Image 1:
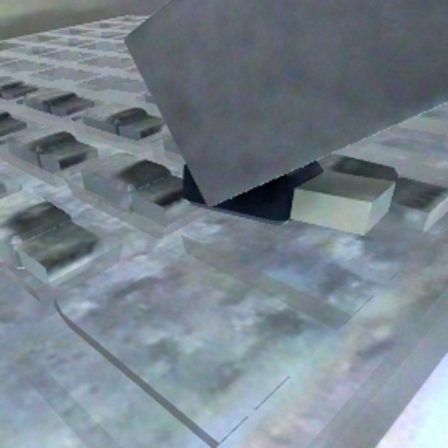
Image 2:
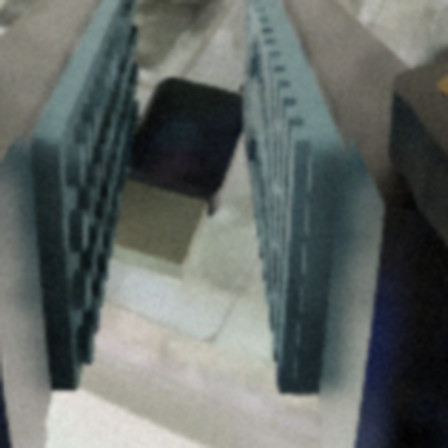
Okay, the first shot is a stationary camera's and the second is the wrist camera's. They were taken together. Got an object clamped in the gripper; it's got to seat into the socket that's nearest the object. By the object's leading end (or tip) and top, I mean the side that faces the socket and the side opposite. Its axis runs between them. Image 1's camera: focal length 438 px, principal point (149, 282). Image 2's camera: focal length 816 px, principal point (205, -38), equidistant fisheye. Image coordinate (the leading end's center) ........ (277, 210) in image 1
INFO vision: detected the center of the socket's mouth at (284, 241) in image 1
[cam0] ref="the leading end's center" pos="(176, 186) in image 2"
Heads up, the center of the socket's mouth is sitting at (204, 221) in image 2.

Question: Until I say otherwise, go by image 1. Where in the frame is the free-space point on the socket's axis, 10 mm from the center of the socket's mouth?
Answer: (291, 187)
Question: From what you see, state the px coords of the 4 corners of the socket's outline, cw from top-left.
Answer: (173, 231), (241, 193), (415, 254), (351, 315)
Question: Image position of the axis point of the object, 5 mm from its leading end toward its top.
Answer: (281, 179)
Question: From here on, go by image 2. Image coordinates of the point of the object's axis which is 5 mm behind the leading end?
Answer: (175, 166)
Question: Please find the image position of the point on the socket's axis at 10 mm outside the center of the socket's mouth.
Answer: (191, 183)
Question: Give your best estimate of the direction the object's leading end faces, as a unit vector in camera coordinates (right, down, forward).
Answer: [-0.01, 0.75, 0.66]
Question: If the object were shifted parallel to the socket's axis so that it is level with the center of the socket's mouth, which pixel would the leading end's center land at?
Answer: (185, 214)
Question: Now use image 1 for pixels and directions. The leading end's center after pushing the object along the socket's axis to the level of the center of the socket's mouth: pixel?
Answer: (273, 249)
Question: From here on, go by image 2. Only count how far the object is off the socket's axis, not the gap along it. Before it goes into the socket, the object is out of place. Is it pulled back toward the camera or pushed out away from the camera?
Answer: Pushed out
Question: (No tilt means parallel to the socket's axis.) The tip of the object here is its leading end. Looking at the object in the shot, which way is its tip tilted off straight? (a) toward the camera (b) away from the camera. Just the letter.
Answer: b
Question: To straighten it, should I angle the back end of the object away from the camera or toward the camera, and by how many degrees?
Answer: Away from the camera, 3.8 degrees
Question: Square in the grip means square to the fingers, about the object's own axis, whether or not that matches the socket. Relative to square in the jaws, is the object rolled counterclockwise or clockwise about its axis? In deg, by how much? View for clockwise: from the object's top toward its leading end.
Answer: 17.7° clockwise
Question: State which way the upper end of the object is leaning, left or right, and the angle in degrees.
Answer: Right, 9.1 degrees
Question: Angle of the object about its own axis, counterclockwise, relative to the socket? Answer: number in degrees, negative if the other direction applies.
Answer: 9.4
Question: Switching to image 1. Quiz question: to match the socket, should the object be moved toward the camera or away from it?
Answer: Away from it
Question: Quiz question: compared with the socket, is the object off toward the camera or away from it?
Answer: Toward it
